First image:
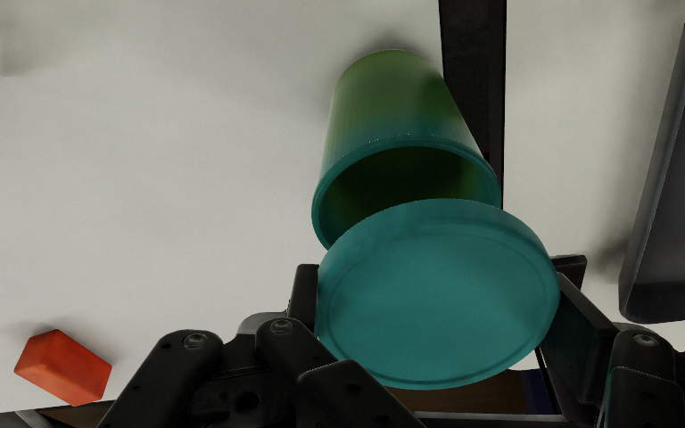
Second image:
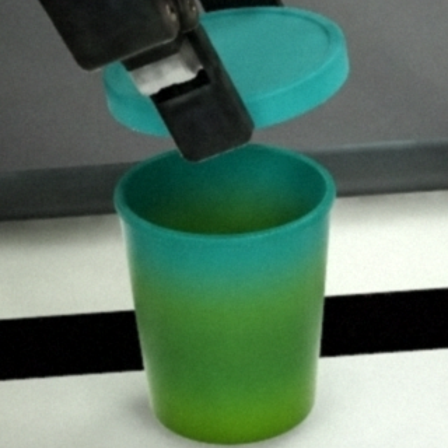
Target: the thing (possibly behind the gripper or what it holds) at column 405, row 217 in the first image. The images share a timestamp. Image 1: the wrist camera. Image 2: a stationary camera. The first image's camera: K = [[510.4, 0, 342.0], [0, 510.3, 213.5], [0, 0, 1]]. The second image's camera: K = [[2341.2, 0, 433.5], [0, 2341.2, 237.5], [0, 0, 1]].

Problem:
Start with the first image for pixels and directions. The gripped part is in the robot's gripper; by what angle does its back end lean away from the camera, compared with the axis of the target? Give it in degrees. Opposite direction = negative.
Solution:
-8
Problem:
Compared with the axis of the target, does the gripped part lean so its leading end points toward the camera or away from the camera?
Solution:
Away
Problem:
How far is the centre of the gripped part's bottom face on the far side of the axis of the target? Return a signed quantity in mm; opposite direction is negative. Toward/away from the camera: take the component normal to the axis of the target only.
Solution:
2.6
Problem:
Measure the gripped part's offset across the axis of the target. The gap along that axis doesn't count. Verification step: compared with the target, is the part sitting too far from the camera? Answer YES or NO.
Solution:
YES
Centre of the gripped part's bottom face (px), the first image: (430, 293)
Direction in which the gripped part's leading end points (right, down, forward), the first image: [0.00, -0.60, 0.80]
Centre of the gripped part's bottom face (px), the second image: (228, 84)
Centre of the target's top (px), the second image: (224, 187)
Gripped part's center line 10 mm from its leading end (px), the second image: (223, 53)
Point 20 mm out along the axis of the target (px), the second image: (222, 127)
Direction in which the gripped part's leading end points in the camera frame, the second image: [0.12, 0.88, 0.46]
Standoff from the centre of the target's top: 32.2 mm
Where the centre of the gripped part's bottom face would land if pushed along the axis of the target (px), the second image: (232, 181)
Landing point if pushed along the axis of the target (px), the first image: (417, 220)
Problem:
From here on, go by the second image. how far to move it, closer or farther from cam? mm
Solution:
closer, 4.1 mm
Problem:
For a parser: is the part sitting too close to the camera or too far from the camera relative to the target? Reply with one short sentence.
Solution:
It is too far from the camera.
